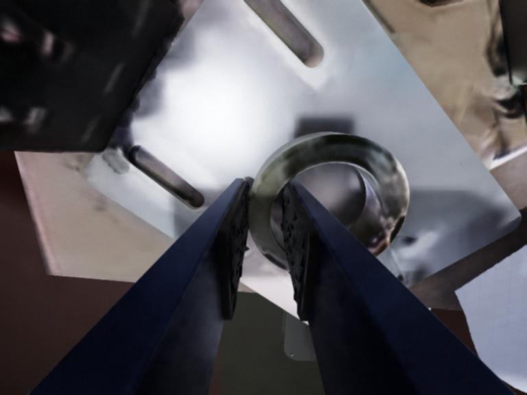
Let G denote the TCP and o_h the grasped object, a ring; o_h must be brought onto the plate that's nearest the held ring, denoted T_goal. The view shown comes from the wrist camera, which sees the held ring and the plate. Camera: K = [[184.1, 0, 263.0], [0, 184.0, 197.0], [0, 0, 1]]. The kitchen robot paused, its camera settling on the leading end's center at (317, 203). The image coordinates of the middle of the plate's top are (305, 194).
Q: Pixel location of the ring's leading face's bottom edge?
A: (310, 257)
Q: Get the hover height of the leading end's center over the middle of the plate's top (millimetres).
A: 10.2 mm
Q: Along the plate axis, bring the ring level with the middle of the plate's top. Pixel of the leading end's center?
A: (312, 197)
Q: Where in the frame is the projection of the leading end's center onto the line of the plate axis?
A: (310, 200)
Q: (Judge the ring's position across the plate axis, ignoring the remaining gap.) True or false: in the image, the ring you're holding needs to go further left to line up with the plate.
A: True
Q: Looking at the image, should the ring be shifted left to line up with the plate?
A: Yes
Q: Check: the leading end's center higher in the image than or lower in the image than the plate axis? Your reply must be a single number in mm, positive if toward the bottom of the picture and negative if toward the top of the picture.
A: 1.5
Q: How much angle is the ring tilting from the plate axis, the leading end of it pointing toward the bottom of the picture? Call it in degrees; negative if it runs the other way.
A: -6
